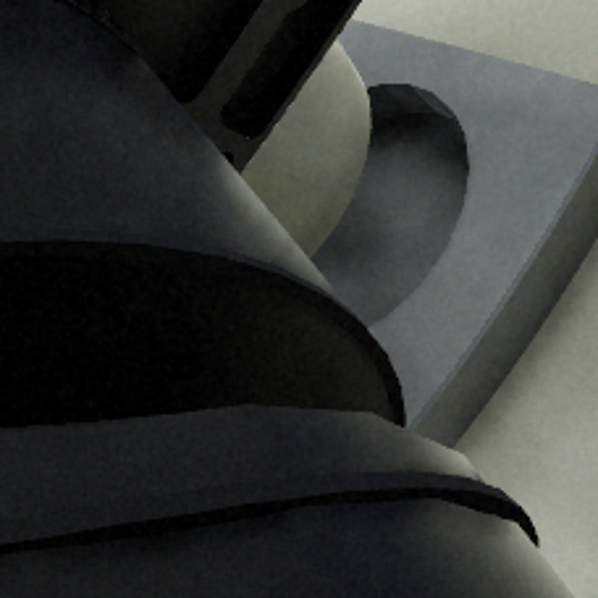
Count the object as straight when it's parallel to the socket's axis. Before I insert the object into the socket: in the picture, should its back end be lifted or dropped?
Lifted

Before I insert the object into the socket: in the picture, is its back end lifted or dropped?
Dropped

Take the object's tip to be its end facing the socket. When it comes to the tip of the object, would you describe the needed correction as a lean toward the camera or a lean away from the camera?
Away

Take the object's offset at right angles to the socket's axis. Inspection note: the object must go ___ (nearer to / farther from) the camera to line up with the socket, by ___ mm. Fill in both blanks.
Nearer to, 13 mm

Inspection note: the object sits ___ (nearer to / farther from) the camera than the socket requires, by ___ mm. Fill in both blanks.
Farther from, 13 mm

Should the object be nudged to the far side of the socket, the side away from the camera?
No
